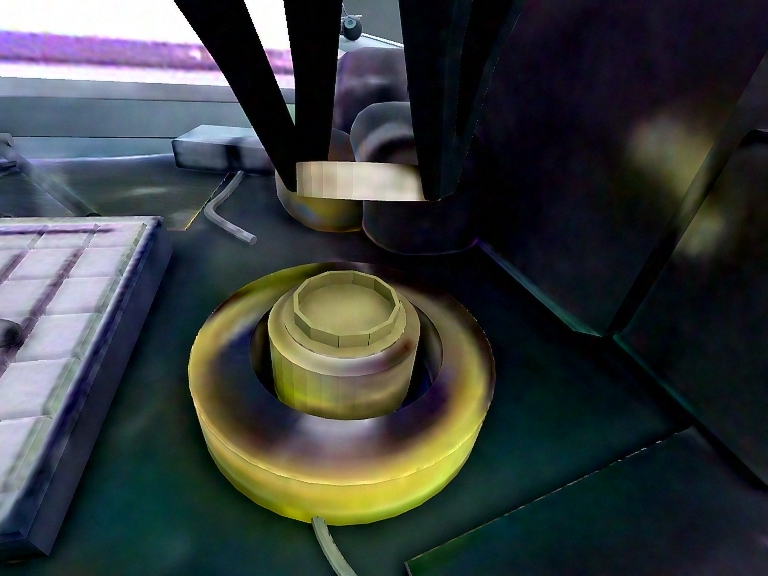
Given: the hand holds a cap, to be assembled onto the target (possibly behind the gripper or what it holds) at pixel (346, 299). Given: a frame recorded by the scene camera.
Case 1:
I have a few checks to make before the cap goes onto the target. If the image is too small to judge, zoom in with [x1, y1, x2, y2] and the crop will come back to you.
[240, 100, 520, 380]
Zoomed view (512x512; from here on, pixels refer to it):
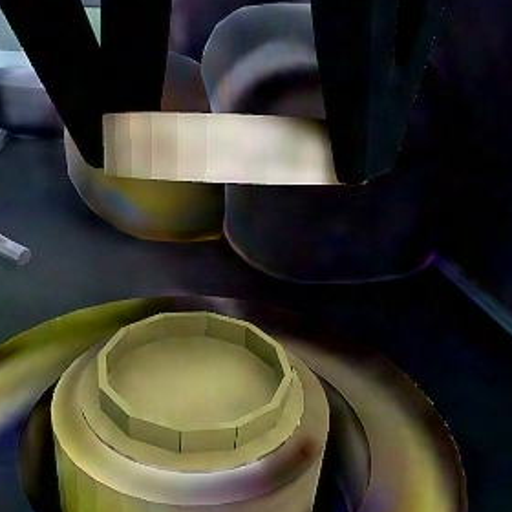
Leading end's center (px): [236, 177]
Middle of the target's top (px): [195, 364]
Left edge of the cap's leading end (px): [105, 173]
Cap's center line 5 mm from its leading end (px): [237, 144]
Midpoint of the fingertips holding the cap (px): [234, 170]
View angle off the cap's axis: 88°
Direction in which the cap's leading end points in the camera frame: [-0.03, 0.97, 0.26]
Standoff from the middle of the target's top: 32.9 mm
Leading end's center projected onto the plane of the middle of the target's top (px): [223, 348]

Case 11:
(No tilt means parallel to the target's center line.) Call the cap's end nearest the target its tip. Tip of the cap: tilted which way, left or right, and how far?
3° to the right

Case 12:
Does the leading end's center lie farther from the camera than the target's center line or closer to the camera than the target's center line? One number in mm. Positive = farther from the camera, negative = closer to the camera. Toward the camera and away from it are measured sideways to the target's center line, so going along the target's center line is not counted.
+5.2

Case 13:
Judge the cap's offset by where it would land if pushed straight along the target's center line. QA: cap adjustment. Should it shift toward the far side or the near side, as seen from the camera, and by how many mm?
Near side, 5.2 mm

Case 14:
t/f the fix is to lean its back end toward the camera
true

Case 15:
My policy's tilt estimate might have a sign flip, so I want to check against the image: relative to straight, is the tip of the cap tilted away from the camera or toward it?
The tip is tilted toward the camera.
